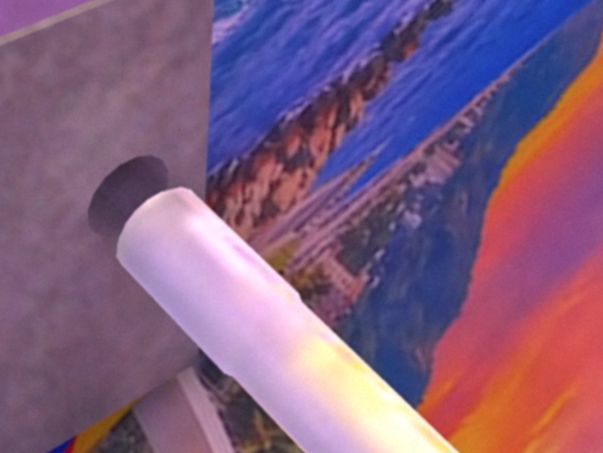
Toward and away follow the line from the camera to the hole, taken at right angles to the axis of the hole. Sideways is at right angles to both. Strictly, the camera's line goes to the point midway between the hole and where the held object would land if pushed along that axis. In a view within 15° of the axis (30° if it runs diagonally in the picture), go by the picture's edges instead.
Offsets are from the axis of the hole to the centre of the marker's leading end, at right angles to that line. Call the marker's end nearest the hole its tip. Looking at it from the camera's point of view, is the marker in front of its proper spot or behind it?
front

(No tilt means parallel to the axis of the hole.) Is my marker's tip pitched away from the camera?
No.
